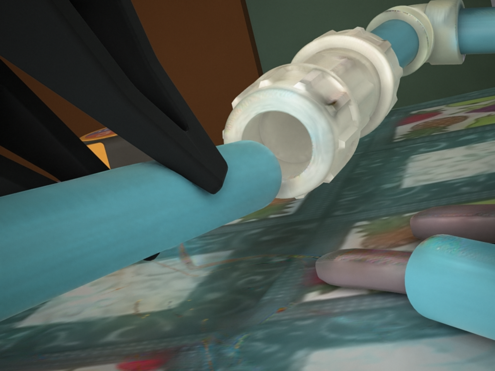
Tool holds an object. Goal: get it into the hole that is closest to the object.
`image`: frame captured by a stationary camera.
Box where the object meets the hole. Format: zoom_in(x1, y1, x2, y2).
zoom_in(90, 100, 360, 370)
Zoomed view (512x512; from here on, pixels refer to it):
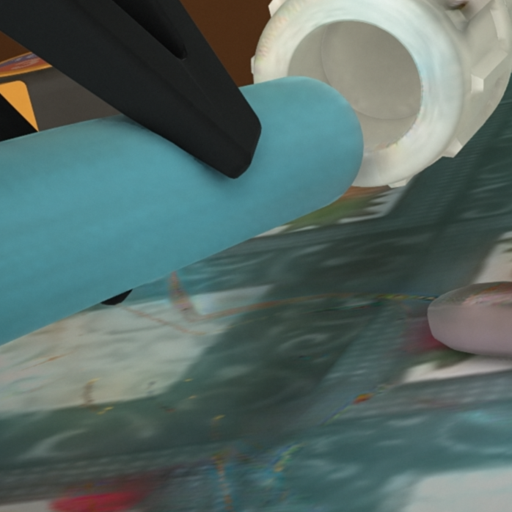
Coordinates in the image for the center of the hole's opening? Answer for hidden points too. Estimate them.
(353, 87)
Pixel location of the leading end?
(299, 143)
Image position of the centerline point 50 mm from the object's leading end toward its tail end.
(164, 189)
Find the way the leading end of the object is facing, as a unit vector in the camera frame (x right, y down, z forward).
[0.35, -0.13, 0.93]
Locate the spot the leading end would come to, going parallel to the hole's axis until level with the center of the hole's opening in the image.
(334, 111)
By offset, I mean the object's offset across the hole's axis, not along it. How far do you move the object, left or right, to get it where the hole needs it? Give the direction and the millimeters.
3 mm right
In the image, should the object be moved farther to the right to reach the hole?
Yes
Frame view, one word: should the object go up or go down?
up
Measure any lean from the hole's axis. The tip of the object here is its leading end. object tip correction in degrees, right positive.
-2
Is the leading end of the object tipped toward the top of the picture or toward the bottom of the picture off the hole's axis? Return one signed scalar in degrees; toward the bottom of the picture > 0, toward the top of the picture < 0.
11
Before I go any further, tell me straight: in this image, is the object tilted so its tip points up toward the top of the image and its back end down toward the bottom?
No
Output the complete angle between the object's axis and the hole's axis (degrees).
11°
